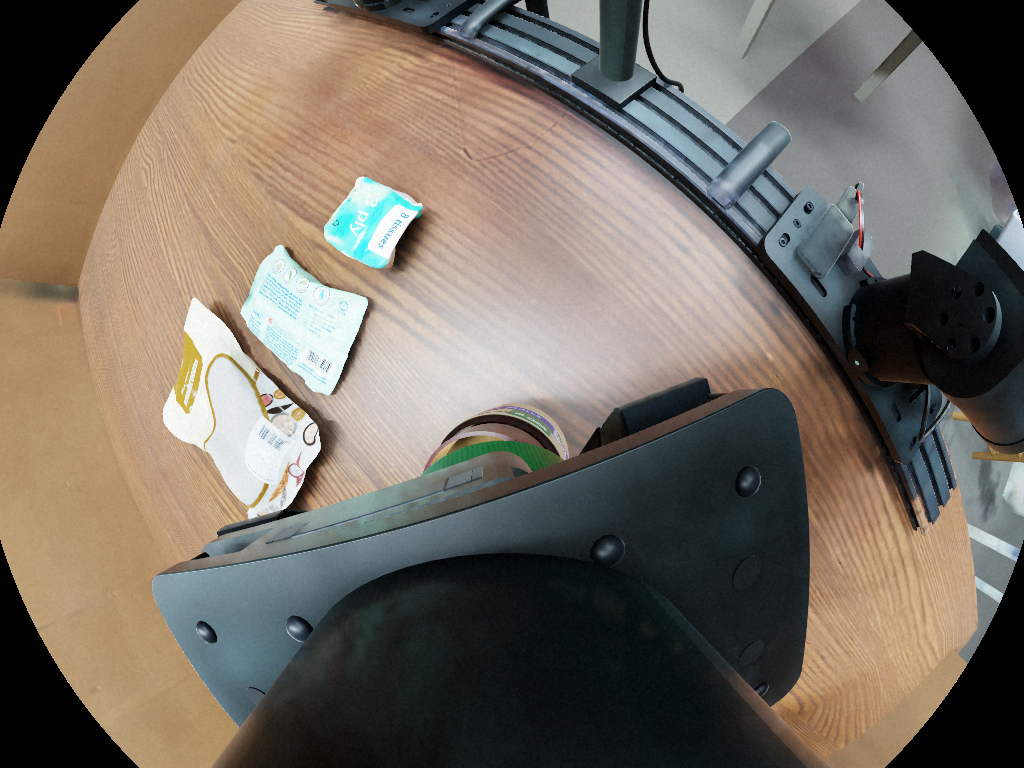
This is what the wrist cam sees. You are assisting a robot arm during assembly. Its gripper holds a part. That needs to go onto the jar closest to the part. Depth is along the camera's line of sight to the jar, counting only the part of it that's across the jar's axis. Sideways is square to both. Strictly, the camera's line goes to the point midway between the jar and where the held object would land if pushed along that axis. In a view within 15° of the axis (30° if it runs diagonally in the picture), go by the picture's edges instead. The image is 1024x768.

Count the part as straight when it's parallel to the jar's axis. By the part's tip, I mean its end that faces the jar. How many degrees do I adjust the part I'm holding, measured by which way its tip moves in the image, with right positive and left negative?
22.0°
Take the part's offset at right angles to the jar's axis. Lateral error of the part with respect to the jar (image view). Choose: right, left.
Right
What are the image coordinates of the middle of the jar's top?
[484, 499]
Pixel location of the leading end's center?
[498, 525]
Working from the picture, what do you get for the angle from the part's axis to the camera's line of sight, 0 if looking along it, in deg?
37.1 deg
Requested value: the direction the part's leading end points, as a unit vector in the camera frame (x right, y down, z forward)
[-0.15, -0.25, 0.96]
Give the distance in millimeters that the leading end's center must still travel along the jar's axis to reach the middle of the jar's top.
23.2 mm
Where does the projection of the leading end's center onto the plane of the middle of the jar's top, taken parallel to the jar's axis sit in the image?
[509, 503]
